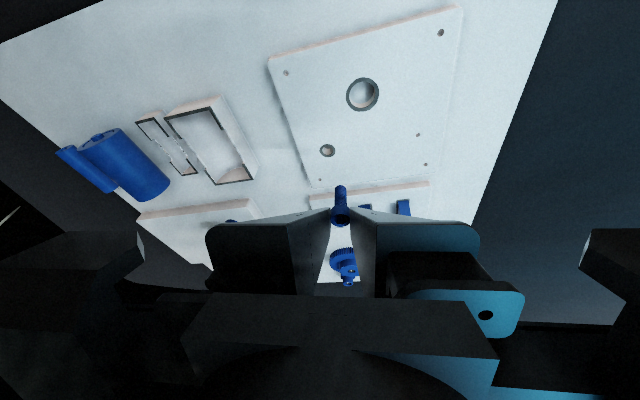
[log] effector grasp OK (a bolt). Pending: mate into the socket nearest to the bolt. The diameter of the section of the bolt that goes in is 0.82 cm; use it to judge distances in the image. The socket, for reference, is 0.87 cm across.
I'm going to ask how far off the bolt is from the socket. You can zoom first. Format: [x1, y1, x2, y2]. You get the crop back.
[260, 110, 380, 230]
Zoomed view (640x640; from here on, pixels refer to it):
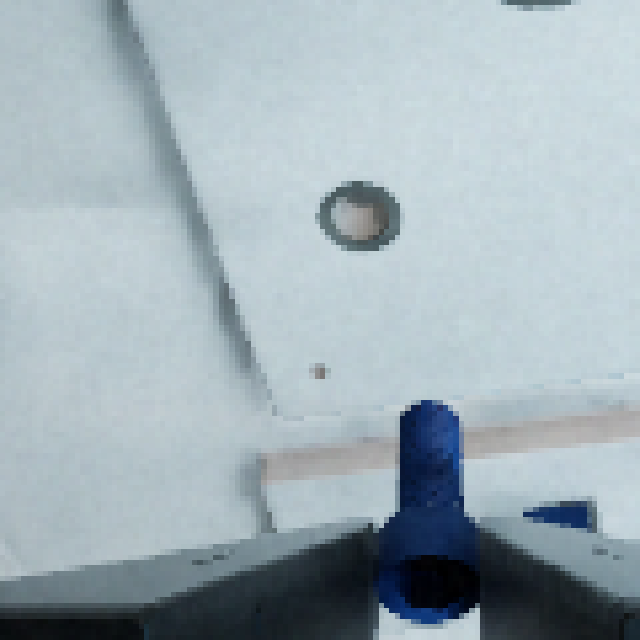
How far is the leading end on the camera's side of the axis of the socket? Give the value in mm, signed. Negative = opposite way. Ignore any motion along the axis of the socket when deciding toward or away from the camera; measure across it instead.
-4.8
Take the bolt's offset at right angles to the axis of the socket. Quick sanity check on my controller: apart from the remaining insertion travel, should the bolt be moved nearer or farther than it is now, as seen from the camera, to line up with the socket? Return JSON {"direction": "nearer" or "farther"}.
{"direction": "nearer"}
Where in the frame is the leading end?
[429, 423]
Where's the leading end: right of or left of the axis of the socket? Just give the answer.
right
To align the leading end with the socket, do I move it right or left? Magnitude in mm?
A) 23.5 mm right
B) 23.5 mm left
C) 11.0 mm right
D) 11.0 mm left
D
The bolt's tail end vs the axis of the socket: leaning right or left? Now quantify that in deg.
right, 0.1°
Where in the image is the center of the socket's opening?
[360, 217]
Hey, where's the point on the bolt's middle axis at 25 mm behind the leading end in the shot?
[429, 568]
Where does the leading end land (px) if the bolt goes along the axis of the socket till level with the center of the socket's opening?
[430, 246]
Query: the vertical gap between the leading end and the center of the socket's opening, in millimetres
40.1 mm
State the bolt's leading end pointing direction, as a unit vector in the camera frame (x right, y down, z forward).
[0.07, -0.71, 0.70]
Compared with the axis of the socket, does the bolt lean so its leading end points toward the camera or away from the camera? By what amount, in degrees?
away, 0.6°
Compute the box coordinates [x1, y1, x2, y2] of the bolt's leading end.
[398, 400, 460, 445]
